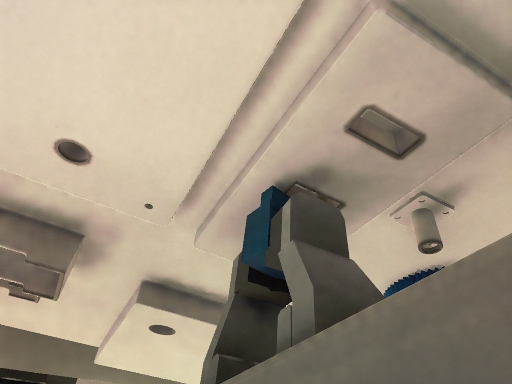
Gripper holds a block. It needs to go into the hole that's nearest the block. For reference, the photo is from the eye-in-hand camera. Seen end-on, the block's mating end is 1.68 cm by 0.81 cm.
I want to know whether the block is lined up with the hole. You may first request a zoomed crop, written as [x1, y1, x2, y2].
[210, 110, 410, 310]
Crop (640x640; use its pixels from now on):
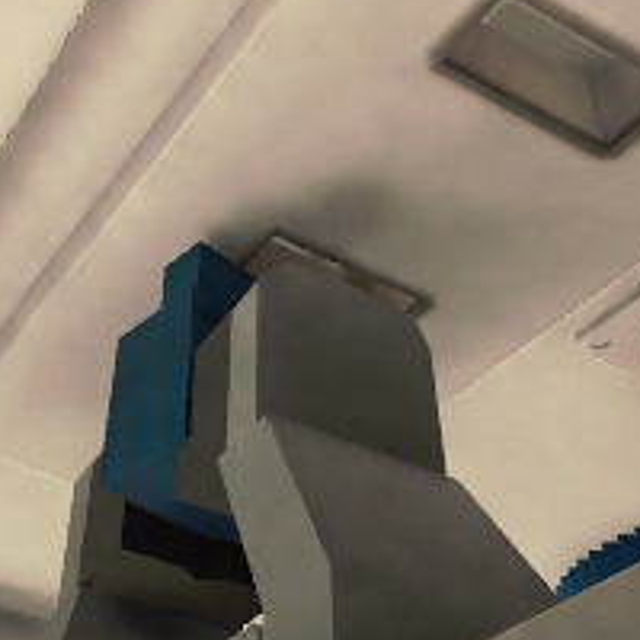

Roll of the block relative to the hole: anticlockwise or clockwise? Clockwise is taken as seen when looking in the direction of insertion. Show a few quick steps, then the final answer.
Across its leading end, its midline runs from x=175, y=258 to x=288, y=329
Matched to the hole, that would run from x=167, y=266 to x=298, y=322
So it's rolled about 11° clockwise
Final answer: Clockwise

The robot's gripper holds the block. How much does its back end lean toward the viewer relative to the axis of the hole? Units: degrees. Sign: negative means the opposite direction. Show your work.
If it were straight, the block would be seen about 50° from end-on
It's seen about 50° from end-on
Its back end leans 50 - 50 = 0°
Final answer: 0

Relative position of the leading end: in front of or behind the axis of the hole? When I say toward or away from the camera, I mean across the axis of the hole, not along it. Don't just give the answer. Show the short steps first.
Leading end at x=233, y=294, hole at x=321, y=298
Gap along the axis ≈ 3.6 mm
Pushed straight in, it lands at x=234, y=270
Its miss has a component of 28.1 px toward the viewer
Scale that way ≈ 5.86 px/mm
Offset = 28.1 / 5.86 = 4.8 mm
Final answer: In front
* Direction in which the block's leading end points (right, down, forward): [0.09, -0.74, 0.67]
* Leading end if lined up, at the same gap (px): x=321, y=323
